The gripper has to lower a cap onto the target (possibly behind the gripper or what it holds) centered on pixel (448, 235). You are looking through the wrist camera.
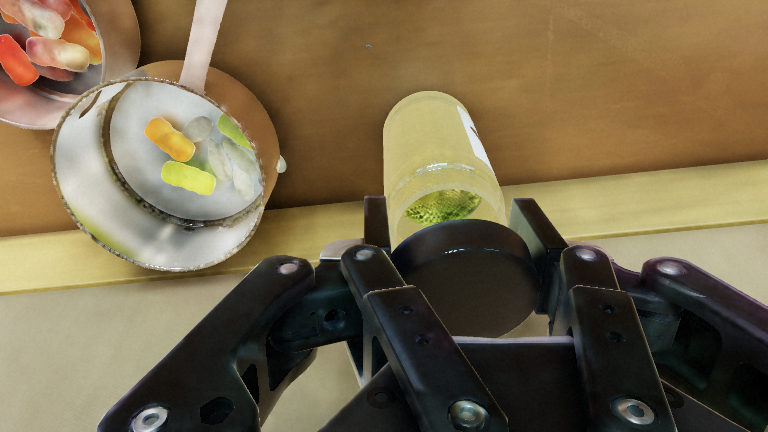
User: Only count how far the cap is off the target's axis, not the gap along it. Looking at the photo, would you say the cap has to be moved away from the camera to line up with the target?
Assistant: No
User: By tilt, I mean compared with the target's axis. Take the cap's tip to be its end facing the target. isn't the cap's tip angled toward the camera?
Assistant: yes
